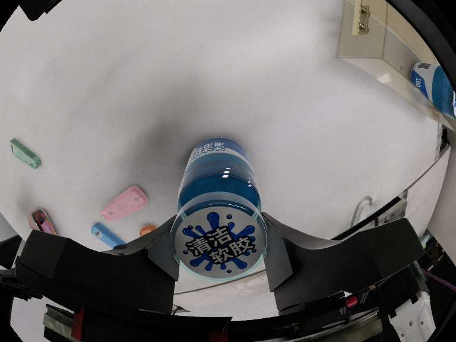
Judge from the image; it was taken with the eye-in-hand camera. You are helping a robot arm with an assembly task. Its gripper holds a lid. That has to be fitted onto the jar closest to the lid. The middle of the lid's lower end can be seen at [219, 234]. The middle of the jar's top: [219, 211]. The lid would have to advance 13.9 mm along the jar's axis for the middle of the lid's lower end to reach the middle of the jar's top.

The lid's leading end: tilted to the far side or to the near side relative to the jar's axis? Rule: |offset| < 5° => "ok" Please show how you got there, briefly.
Leading end at [219, 234]
10 mm back along its center line: [219, 242]
If it were straight, that would be at [219, 245]
The difference has a component of 2.7 px to the near side
At about 0.89 px/mm, that's 2.7 / 0.89 = 3.0 mm
Its back end leans asin(3.0 / 10) = 17° that way, so its leading end points to the far side
Answer: Far side

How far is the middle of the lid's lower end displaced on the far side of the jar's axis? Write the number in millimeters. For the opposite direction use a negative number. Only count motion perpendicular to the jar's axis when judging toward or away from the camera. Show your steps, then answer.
Leading end at [219, 234], jar at [219, 211]
Gap along the axis ≈ 13.9 mm
Pushed straight on, it lands at [219, 221]
Its miss has a component of 9.3 px to the far side
Scale that way ≈ 0.95 px/mm
Offset = 9.3 / 0.95 = 9.8 mm
Answer: 9.8

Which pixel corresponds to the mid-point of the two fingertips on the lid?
[218, 212]

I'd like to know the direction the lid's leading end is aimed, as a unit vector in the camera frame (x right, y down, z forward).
[-0.05, -0.21, 0.98]

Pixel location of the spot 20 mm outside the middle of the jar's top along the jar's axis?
[219, 231]

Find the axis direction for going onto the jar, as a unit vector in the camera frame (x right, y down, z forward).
[-0.05, -0.49, 0.87]
